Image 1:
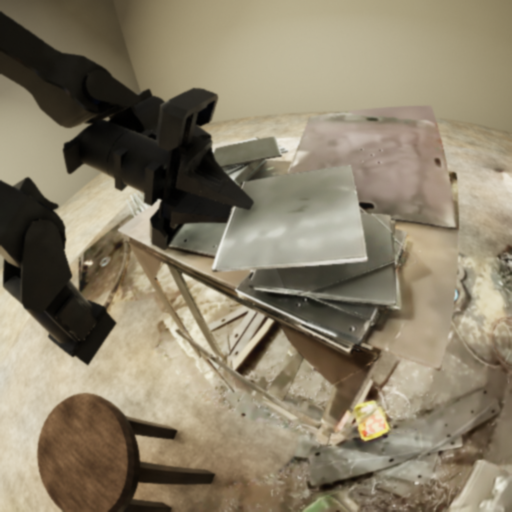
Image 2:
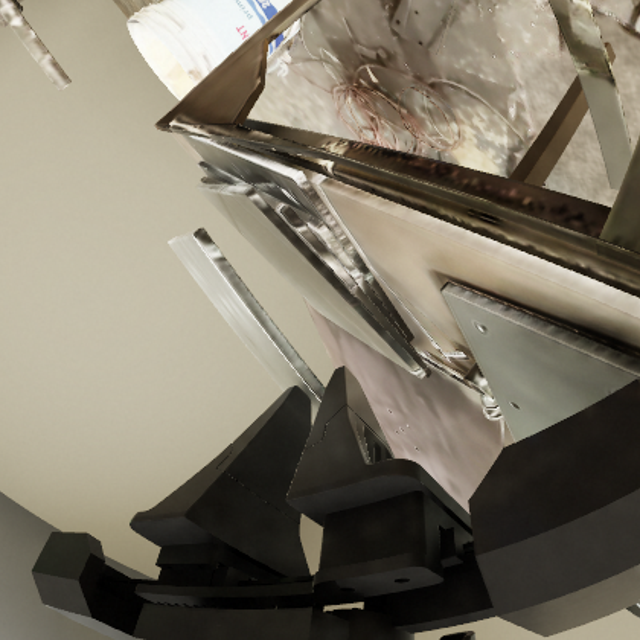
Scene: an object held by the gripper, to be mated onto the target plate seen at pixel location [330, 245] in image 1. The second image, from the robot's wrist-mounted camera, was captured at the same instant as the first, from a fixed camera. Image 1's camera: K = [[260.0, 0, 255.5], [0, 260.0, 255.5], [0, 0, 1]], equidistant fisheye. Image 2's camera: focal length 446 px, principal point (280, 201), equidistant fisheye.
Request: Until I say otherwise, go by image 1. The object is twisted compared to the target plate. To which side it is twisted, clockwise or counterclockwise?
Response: Counterclockwise

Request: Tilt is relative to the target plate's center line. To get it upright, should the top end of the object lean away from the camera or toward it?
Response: away

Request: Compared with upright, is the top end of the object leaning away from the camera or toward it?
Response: toward

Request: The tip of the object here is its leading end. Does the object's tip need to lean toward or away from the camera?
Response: It needs to lean toward the camera.

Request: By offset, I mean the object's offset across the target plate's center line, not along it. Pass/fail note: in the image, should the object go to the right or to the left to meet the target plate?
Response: To the right

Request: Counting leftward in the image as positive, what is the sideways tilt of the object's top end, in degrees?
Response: 6°

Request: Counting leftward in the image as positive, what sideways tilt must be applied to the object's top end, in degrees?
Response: -6°

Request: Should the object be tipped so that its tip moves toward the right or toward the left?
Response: Its tip should move toward the left.

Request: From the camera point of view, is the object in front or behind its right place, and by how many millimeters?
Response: Behind, 7.2 mm

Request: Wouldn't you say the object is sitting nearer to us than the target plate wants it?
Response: No

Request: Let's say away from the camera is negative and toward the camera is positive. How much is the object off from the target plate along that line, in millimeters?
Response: -7.2 mm
